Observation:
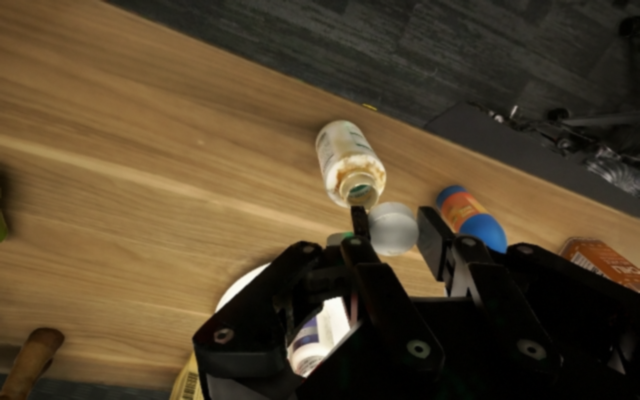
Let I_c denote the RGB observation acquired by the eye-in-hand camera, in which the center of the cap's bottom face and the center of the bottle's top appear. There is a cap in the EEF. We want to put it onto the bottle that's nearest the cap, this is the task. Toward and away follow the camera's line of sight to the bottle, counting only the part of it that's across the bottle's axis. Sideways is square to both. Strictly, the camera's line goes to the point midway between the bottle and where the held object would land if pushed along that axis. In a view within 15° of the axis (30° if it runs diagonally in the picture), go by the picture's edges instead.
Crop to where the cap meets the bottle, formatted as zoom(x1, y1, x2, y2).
zoom(310, 160, 430, 280)
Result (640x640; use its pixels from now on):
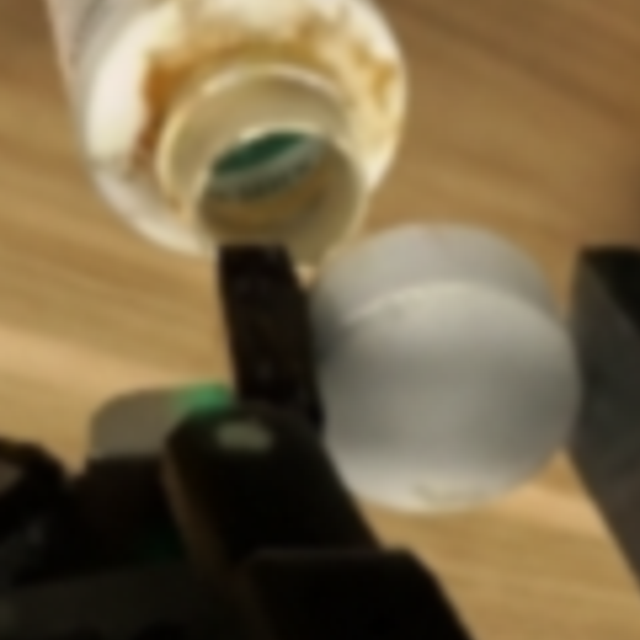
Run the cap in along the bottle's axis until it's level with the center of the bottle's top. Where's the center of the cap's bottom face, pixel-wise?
(341, 171)
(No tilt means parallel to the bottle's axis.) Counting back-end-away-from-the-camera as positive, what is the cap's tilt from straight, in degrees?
-4.3 degrees
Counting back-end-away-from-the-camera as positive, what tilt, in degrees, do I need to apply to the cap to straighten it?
4.3 degrees
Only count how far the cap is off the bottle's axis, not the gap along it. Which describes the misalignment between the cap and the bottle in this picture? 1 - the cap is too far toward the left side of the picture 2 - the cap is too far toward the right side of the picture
2
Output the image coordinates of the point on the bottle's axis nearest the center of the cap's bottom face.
(348, 374)
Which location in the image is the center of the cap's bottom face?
(421, 338)
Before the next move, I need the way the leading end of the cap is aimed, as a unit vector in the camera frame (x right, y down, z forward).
[0.01, -0.49, 0.87]
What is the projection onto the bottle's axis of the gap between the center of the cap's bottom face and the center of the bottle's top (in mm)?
33.2 mm
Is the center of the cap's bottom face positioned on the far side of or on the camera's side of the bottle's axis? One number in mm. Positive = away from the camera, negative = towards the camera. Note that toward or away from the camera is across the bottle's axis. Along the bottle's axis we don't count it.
-0.6
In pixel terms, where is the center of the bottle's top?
(279, 203)
